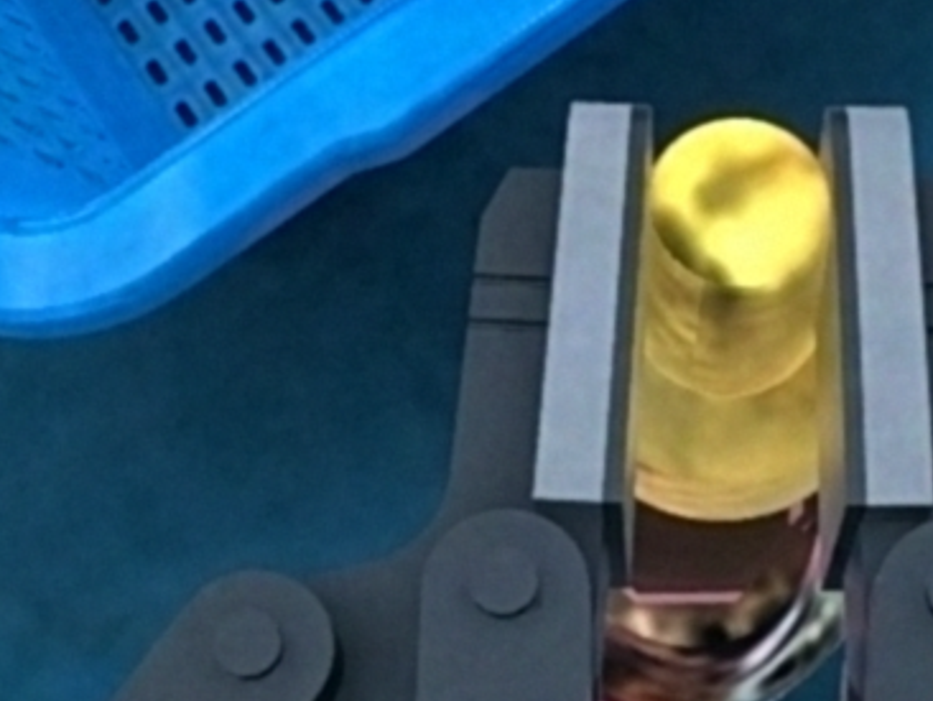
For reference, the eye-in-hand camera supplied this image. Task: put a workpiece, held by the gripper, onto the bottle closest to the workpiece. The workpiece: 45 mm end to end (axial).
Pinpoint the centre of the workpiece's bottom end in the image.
(720, 364)
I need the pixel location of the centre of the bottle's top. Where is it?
(687, 470)
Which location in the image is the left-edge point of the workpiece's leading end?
(558, 366)
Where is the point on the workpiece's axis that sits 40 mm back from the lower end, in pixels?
(737, 224)
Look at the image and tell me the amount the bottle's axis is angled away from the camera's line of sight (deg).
9°
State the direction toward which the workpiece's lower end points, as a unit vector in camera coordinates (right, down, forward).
[0.03, 0.48, 0.88]
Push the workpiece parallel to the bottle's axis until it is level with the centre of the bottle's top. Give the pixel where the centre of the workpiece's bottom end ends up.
(717, 375)
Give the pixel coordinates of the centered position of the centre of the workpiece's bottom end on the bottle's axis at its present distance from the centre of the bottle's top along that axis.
(689, 462)
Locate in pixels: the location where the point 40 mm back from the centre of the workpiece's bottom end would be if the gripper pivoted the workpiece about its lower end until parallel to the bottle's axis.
(744, 264)
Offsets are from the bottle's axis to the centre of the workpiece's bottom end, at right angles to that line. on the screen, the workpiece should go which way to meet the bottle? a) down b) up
a
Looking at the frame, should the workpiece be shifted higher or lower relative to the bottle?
Lower
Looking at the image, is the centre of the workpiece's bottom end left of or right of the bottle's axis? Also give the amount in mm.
right, 4 mm
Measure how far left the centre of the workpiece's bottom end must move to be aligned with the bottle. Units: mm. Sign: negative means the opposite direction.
4
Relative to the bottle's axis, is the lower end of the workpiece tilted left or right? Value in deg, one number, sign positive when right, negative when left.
1
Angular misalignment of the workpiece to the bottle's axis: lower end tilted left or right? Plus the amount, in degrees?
right, 1°
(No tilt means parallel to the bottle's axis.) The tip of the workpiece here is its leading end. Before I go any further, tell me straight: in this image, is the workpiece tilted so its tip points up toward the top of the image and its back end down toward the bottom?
No
